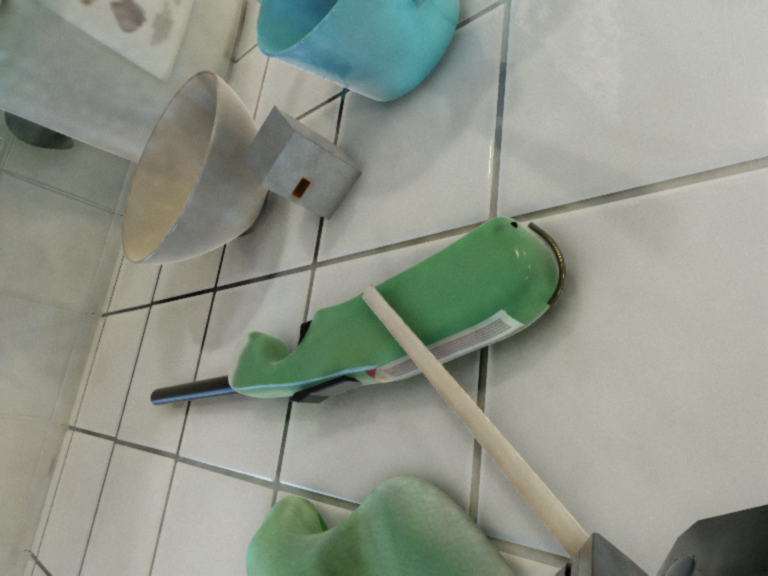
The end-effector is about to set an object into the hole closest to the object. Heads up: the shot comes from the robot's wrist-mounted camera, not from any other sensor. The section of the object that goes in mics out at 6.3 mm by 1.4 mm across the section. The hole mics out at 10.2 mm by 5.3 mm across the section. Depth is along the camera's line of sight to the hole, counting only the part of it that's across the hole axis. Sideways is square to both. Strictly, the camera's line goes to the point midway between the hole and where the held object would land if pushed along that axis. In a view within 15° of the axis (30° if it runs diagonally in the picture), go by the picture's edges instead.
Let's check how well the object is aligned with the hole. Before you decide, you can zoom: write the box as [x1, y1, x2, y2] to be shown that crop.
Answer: [210, 130, 460, 380]
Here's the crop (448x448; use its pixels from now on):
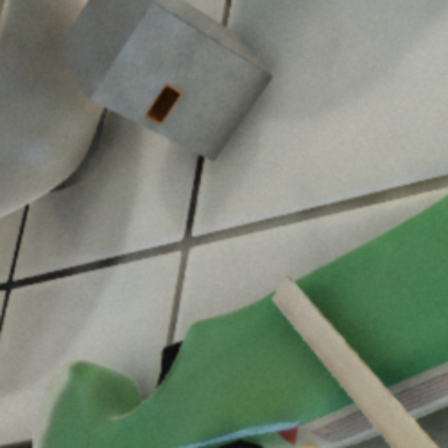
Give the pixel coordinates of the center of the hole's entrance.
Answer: [163, 104]
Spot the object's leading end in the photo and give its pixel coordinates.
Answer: [281, 288]
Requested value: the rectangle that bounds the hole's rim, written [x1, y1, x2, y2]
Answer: [146, 85, 180, 122]
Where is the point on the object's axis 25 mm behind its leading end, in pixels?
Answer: [332, 350]
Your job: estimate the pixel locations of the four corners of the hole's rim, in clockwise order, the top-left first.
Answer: [166, 85], [180, 93], [161, 122], [146, 115]
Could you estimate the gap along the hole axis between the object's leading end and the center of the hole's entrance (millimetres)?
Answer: 87.0 mm
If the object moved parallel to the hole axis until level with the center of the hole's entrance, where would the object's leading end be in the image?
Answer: [158, 108]
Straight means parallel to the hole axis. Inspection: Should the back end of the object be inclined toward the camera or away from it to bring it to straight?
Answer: The back end should be inclined 6.0° away from the camera.
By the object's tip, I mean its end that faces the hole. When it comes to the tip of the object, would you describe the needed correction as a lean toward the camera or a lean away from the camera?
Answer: Toward
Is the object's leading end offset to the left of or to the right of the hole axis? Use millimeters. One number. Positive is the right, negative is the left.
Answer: -2.0
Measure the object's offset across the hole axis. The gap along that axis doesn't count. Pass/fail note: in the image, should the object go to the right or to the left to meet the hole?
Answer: To the right
